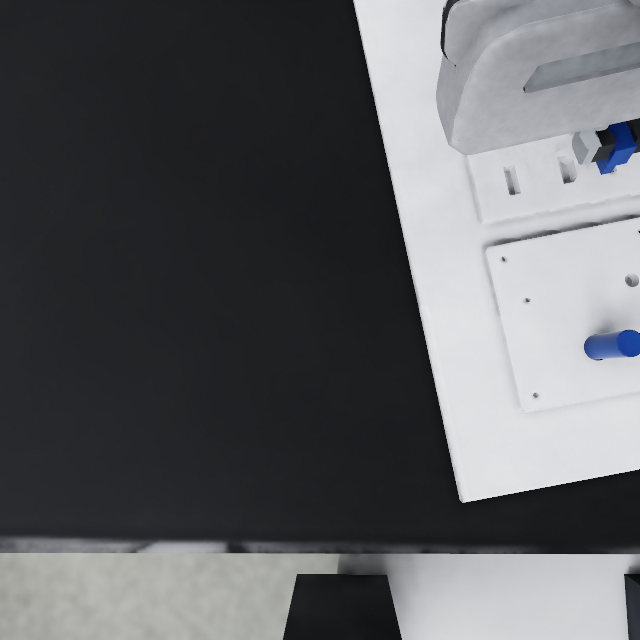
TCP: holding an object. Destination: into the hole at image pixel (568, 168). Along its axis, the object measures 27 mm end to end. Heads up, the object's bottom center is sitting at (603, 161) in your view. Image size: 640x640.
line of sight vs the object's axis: 38°
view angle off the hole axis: 29°
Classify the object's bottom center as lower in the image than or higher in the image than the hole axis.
lower
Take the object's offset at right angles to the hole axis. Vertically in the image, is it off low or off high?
Low
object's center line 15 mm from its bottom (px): (612, 146)
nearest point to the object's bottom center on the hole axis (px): (592, 147)
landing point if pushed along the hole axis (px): (578, 182)
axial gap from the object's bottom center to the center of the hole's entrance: 34.9 mm
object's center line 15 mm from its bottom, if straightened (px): (615, 151)
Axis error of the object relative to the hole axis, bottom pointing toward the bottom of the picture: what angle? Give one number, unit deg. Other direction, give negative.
+13
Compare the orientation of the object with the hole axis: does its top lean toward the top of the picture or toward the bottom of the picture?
up
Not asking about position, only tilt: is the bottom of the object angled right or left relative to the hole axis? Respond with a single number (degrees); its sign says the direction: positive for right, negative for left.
+6
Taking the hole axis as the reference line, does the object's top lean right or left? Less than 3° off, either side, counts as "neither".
left
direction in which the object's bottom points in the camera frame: [0.14, 0.32, 0.94]
